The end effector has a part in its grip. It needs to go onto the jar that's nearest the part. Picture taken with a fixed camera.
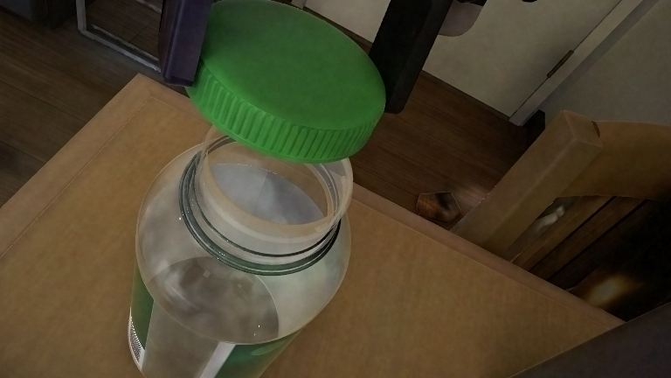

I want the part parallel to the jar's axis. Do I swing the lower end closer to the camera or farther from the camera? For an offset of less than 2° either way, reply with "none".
Farther
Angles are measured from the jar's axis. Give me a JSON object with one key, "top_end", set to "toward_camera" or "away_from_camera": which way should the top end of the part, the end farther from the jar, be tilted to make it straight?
{"top_end": "toward_camera"}
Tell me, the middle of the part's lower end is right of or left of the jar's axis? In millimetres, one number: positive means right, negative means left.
-8.1
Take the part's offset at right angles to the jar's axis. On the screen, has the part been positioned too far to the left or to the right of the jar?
It has been positioned too far to the left.
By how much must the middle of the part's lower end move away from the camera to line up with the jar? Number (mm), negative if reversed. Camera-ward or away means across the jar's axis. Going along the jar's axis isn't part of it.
-13.7
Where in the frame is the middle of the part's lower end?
(283, 89)
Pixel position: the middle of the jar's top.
(282, 160)
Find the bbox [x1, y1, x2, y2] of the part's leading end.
[181, 27, 371, 163]
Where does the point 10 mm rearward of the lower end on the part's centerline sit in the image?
(294, 62)
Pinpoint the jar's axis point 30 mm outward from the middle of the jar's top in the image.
(313, 92)
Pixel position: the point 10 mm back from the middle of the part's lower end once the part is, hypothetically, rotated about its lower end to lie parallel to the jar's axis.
(292, 64)
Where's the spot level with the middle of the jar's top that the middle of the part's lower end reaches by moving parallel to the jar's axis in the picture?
(270, 121)
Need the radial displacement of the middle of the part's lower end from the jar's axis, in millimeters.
15.9 mm
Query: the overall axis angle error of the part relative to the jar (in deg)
7°
